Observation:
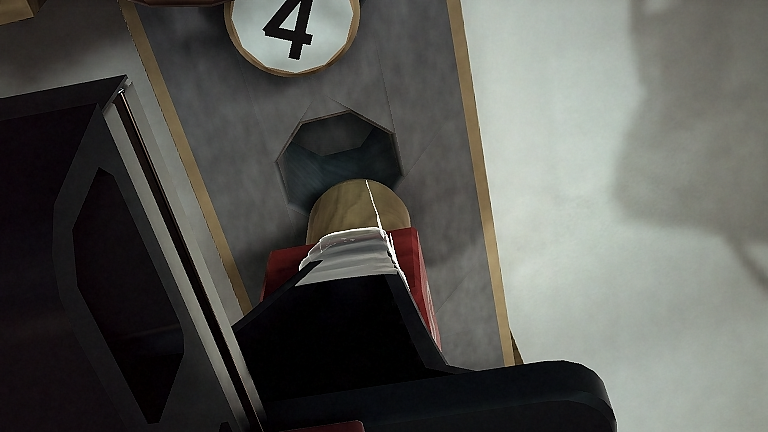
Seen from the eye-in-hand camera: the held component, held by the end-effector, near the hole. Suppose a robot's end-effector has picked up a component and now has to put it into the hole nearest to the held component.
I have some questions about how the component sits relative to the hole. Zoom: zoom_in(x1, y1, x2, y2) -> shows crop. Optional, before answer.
zoom_in(210, 50, 550, 390)
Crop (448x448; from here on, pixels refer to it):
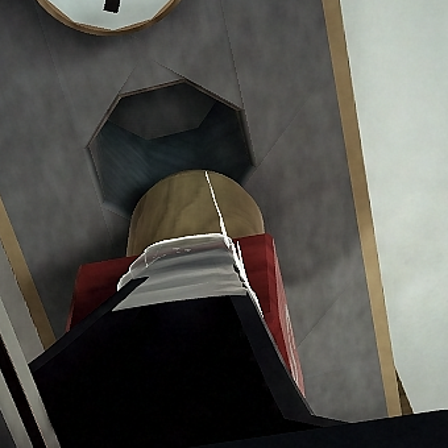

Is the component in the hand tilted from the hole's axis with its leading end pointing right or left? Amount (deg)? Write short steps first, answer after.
Leading end at x=197, y=219
10 mm back along its center line: x=196, y=250
If it were straight, that would be at x=203, y=250
The difference has a component of 6.9 px left
At about 5.75 px/mm, that's 6.9 / 5.75 = 1.2 mm
Its rear end leans asin(1.2 / 10) = 7° that way, so its leading end points right
So: 7° right

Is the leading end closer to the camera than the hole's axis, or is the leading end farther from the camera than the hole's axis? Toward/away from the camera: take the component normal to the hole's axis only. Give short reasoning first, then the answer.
Leading end at x=197, y=219, hole at x=170, y=159
Gap along the axis ≈ 2.3 mm
Pushed straight in, it lands at x=196, y=212
Its miss has a component of 57.1 px farther from the camera
Scale that way ≈ 4.73 px/mm
Offset = 57.1 / 4.73 = 12.1 mm
So: Farther

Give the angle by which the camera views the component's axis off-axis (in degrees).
33

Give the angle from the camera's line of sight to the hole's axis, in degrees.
30

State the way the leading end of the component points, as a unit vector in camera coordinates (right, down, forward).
[-0.01, -0.54, 0.84]
